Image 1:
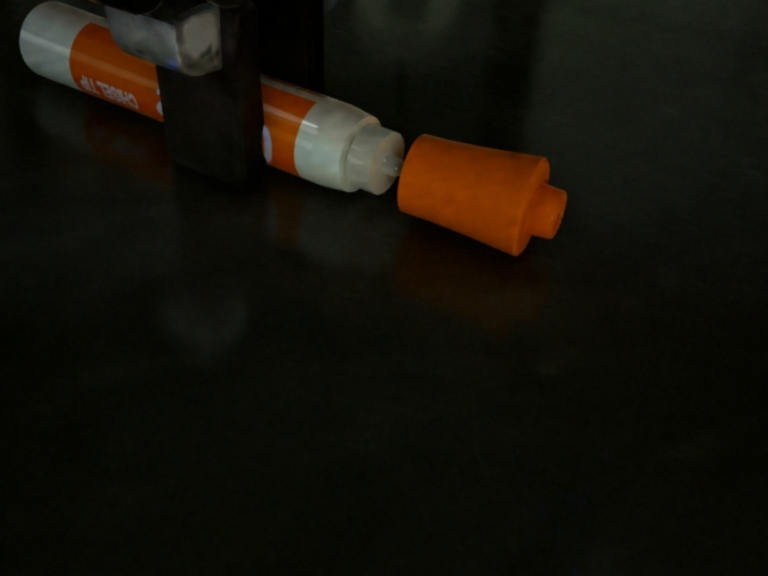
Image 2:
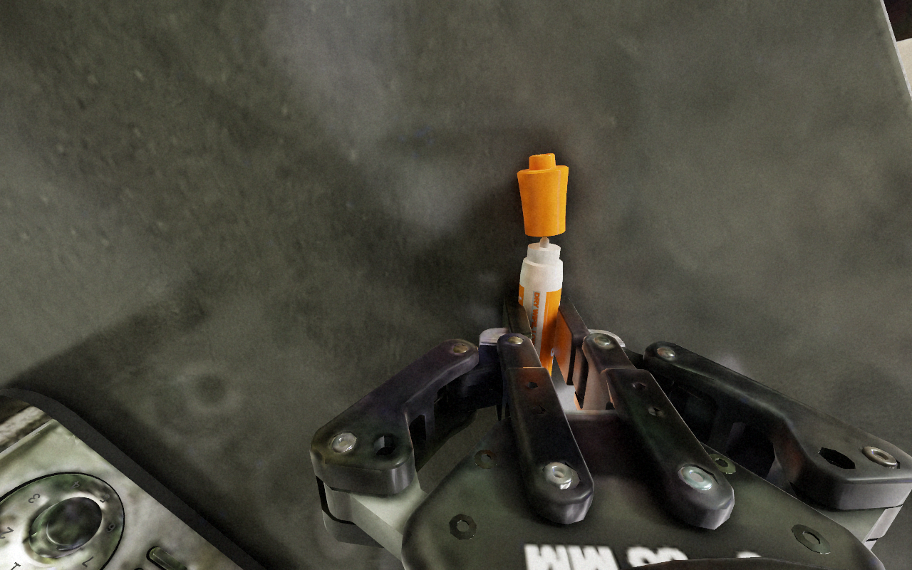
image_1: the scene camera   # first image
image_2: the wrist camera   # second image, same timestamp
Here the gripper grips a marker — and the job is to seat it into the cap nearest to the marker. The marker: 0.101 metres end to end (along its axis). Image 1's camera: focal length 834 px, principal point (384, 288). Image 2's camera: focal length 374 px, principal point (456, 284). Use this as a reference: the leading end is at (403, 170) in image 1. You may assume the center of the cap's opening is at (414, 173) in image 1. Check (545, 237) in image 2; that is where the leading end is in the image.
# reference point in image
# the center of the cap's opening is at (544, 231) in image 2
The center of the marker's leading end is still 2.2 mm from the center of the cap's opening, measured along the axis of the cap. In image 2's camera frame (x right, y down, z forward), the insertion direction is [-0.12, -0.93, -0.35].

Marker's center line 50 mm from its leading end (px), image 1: (209, 97)
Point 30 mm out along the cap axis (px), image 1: (279, 134)
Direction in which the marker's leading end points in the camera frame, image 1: [0.83, 0.37, -0.41]
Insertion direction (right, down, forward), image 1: [0.90, 0.31, -0.31]
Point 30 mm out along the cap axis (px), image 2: (547, 301)
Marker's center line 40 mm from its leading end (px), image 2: (536, 326)
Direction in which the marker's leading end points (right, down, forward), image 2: [0.01, -0.93, -0.37]
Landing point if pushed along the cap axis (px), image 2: (544, 231)
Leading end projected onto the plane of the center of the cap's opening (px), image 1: (414, 173)
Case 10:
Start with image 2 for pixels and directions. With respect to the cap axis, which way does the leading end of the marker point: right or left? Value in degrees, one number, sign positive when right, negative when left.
7.6
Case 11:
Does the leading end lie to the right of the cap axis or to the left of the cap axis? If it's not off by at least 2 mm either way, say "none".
none
